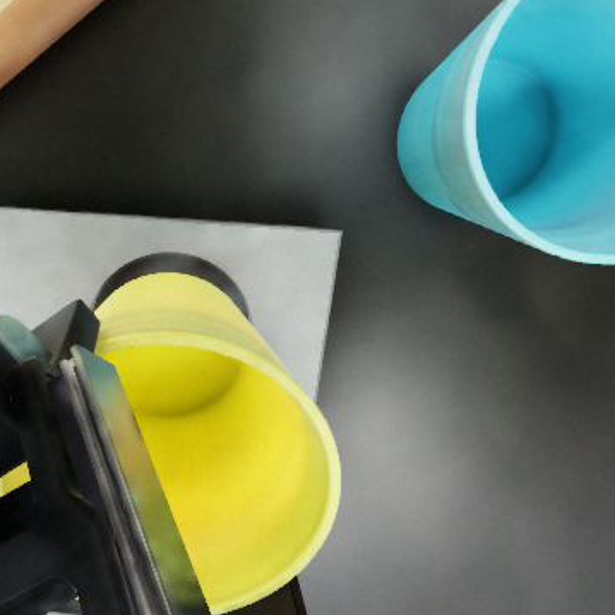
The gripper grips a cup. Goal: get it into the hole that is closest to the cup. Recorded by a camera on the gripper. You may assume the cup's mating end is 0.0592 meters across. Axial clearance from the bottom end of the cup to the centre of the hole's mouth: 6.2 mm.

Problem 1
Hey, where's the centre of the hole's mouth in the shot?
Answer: x=168, y=335

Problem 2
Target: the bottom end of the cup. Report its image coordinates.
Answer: x=167, y=347

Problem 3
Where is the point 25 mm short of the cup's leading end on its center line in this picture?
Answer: x=167, y=378

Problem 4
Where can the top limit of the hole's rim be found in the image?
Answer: x=170, y=250

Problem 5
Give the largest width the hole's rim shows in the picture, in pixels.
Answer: 167

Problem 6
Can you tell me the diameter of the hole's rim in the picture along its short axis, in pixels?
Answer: 160

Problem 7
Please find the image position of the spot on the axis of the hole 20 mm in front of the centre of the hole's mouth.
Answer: x=167, y=347

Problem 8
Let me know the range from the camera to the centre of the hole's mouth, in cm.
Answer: 22.4 cm

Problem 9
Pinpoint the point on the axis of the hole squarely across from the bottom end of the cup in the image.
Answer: x=168, y=339

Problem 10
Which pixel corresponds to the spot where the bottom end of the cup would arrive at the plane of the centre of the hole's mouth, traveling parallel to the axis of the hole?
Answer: x=168, y=343

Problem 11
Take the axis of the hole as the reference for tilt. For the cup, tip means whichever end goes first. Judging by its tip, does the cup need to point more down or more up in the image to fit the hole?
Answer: down

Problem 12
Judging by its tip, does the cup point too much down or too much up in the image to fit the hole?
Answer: up

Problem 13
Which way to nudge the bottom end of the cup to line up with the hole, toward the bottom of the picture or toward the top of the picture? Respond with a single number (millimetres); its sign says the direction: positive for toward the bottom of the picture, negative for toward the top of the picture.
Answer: -3

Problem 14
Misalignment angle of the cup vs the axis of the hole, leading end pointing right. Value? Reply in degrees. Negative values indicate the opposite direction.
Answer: -1

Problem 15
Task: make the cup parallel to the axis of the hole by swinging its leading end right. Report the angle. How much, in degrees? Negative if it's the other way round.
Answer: 1
